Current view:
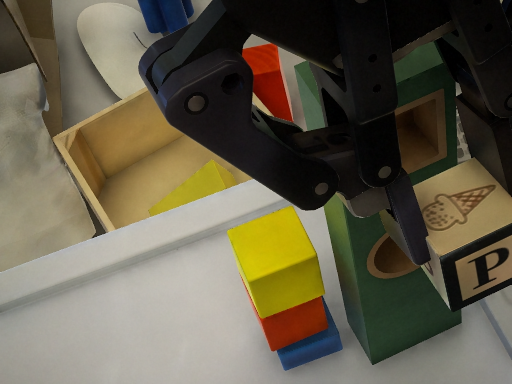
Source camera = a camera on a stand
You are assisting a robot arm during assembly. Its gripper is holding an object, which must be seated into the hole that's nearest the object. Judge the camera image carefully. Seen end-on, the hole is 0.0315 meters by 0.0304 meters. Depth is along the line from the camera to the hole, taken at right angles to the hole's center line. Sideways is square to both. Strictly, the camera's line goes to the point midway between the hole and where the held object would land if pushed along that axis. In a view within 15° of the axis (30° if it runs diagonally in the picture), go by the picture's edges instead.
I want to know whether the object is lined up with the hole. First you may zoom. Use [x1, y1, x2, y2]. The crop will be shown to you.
[202, 50, 512, 360]
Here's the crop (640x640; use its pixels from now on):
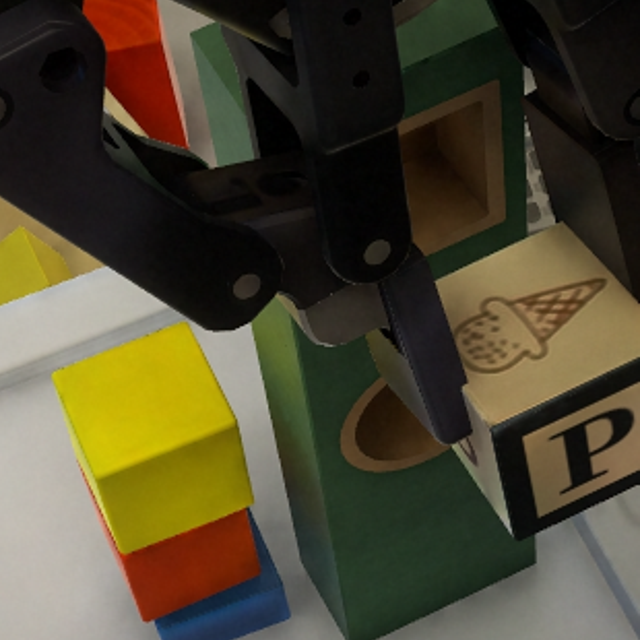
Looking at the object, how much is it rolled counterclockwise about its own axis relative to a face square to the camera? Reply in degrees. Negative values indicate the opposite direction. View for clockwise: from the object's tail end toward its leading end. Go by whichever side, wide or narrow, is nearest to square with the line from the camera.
-16
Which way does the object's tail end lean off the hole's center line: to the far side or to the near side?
Near side
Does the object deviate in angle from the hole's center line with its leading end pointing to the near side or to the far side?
Far side
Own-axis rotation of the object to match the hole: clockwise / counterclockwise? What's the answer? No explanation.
Clockwise
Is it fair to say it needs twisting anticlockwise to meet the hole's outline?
No
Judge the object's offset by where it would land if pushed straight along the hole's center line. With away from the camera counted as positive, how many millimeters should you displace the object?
2.8 mm
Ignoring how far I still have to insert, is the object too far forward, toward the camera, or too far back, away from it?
It's too far forward.
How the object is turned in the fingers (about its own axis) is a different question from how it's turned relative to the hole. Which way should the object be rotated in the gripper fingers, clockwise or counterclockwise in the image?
Counterclockwise
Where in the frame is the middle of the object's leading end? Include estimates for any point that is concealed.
[494, 315]
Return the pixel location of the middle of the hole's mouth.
[403, 196]
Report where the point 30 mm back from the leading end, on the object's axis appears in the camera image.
[589, 444]
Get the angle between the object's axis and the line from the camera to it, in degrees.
52°
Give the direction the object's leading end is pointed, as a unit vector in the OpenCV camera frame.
[-0.33, -0.63, 0.70]
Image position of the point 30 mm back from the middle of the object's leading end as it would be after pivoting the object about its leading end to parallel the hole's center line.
[594, 454]
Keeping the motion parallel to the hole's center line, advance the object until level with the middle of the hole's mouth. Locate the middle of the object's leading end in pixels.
[400, 186]
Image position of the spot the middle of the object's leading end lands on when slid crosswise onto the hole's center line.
[496, 325]
